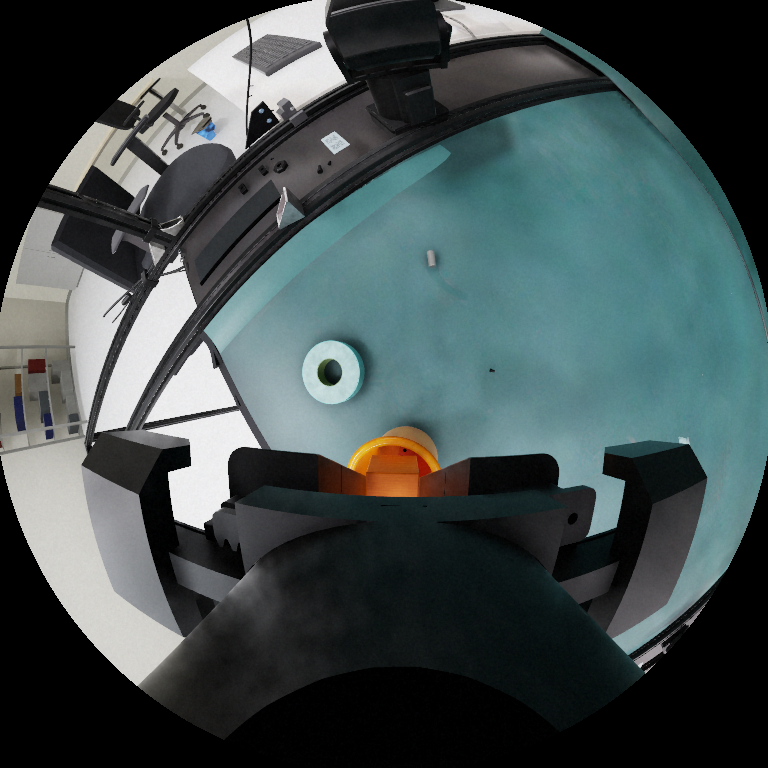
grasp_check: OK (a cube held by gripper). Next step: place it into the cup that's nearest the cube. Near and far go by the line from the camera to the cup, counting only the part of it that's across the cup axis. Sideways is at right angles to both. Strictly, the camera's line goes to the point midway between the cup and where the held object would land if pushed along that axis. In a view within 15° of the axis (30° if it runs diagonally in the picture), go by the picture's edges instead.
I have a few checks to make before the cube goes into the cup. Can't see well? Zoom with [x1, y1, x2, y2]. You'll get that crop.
[290, 360, 490, 560]
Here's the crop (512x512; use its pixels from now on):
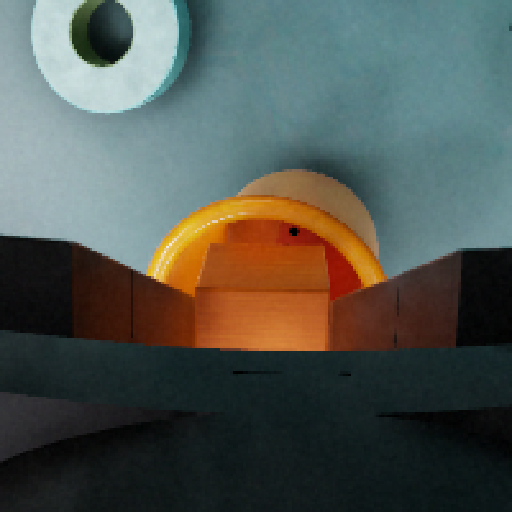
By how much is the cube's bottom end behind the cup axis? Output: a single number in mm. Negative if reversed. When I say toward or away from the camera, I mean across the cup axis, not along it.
-7
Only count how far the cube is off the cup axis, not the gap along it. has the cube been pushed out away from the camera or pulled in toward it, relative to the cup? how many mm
pulled in toward the camera, 7 mm
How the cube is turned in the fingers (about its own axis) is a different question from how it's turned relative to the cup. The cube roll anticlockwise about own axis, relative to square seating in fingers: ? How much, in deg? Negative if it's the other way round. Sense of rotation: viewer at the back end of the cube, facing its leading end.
+1
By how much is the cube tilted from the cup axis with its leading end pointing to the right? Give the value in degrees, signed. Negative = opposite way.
-9
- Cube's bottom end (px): x=264, y=295
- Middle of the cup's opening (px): x=262, y=320
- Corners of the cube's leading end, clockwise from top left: x=207, y=241, x=323, y=243, x=319, y=344, x=208, y=341
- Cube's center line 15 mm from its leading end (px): x=263, y=324
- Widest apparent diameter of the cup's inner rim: 217 px
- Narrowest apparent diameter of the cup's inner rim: 190 px
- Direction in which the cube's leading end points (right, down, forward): [0.06, -0.09, 0.99]
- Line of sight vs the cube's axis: 24°
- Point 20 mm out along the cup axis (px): x=244, y=359
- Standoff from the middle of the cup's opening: 2 mm
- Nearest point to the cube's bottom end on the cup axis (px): x=260, y=324
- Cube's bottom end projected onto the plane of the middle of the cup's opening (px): x=266, y=291
